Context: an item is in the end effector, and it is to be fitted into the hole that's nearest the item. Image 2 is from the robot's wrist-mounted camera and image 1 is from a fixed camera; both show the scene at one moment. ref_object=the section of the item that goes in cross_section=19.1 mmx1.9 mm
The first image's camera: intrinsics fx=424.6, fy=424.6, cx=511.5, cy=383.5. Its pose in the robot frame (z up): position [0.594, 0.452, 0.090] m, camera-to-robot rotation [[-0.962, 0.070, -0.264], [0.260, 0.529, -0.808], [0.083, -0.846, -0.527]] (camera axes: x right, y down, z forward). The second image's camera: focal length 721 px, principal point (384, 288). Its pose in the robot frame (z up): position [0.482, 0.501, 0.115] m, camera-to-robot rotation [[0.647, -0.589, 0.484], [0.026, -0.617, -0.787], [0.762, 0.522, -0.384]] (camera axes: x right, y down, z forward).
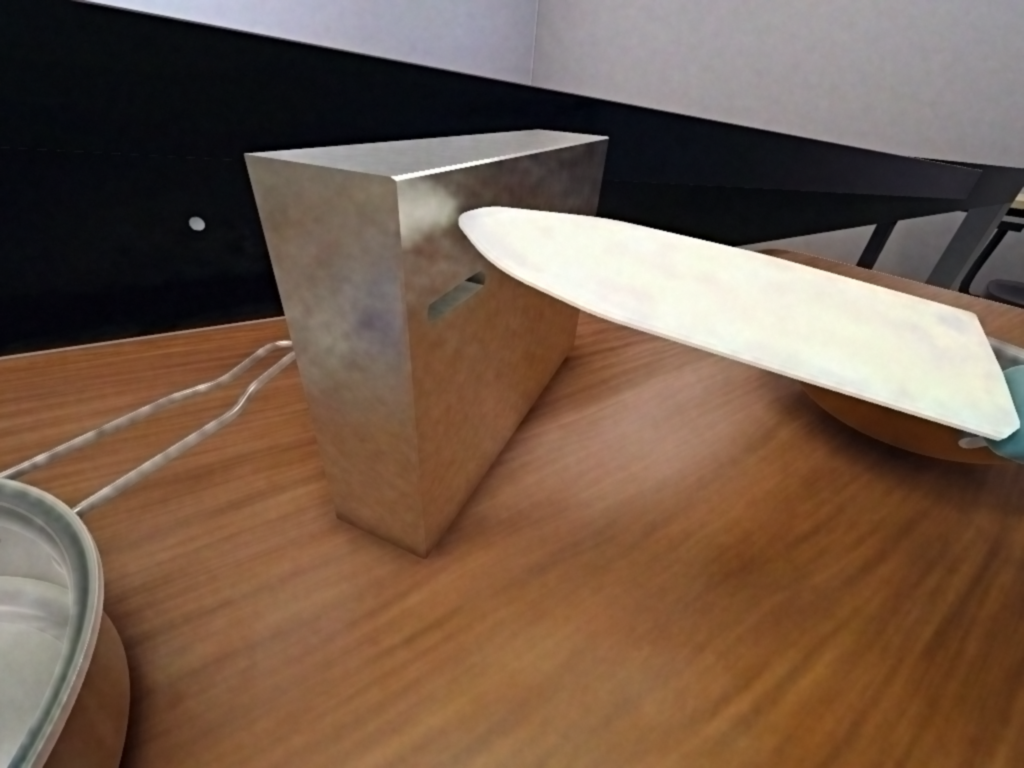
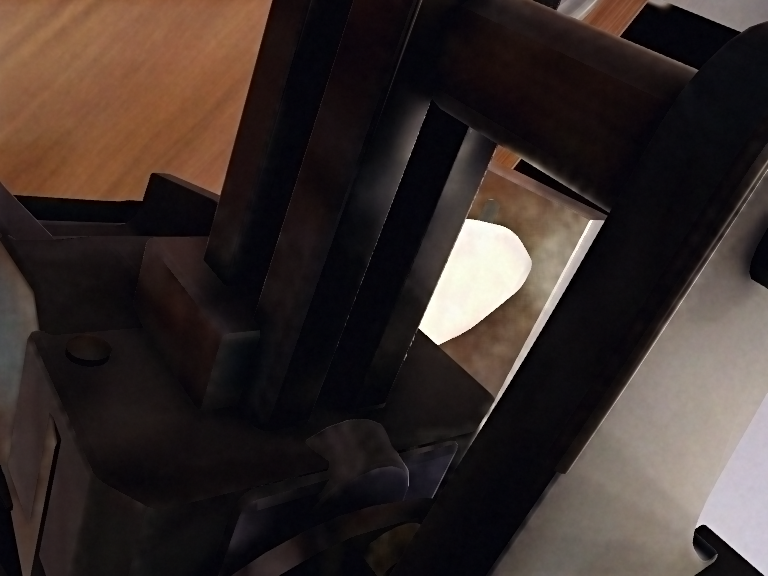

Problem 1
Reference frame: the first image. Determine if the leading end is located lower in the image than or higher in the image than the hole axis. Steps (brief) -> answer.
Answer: Leading end at (460, 217), hole at (459, 294)
Gap along the axis ≈ 1.1 mm
Pushed straight in, it lands at (454, 216)
Its miss has a component of 75.0 px up in the image
Scale that way ≈ 5.93 px/mm
Offset = 75.0 / 5.93 = 12.6 mm
=> higher
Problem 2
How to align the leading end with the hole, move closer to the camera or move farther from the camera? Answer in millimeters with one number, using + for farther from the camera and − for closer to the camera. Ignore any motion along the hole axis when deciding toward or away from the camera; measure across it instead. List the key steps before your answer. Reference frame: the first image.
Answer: The first image: leading end at (460, 217), hole at (459, 294)
The second image: leading end at (529, 265), hole at (475, 242)
Let g be the gap along the axis, d the offset away from the first image's camera, and s the offset downward in the first image
s ≈ -12.6 mm
In the first image it looks -2.4 mm out along the axis: 0.89 g + 0.46 d + 0.04 s = -2.4
In the second image it looks 5.7 mm across the axis (down is positive): 0.64 d - 0.77 s = 5.7
Solving: g = 1.1 mm, d = -6.3 mm
=> 6.3
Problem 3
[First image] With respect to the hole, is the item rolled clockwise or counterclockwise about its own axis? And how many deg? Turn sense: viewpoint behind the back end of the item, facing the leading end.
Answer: counterclockwise, 18°
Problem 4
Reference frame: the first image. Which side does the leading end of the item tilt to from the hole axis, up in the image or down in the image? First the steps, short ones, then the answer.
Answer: Leading end at (460, 217)
50 mm back along its center line: (764, 317)
If it were straight, that would be at (803, 279)
The difference has a component of 41.4 px down in the image
At about 7.6 px/mm, that's 41.4 / 7.6 = 5.4 mm
Its back end leans asin(5.4 / 50) = 6° that way, so its leading end points up in the image
=> up
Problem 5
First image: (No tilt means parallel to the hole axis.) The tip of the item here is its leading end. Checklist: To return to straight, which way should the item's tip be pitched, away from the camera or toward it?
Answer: The tip should be pitched 11° away from the camera.
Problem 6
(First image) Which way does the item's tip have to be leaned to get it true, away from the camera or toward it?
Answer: Away
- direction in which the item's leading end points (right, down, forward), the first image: [-0.93, -0.34, 0.10]
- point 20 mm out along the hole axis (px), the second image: (438, 244)
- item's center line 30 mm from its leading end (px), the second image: (449, 278)
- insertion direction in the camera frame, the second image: [0.49, -0.07, 0.87]
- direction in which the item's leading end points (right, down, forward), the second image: [0.66, -0.11, 0.75]
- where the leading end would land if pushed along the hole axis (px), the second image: (530, 265)
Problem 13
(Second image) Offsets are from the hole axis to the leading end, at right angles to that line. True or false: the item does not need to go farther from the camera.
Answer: False
